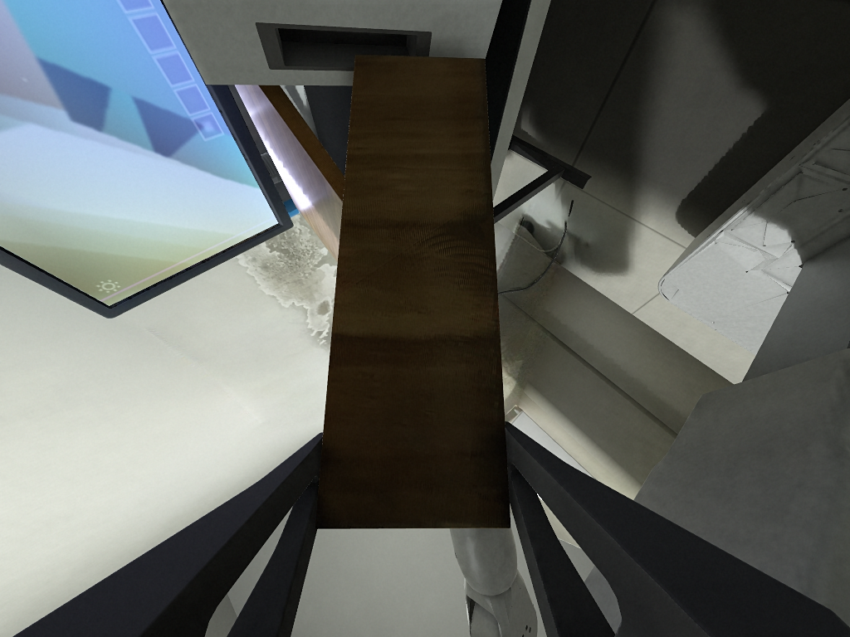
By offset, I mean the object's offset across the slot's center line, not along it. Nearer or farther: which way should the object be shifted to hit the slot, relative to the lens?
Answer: Nearer
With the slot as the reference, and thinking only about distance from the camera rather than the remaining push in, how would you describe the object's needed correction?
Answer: Closer to the camera
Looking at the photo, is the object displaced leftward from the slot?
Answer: No
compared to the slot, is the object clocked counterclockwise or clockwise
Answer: counterclockwise
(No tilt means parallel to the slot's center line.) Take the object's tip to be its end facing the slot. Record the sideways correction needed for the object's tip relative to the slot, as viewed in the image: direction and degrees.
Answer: Left, 15°
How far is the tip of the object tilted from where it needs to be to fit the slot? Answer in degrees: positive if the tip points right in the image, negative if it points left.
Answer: +15°
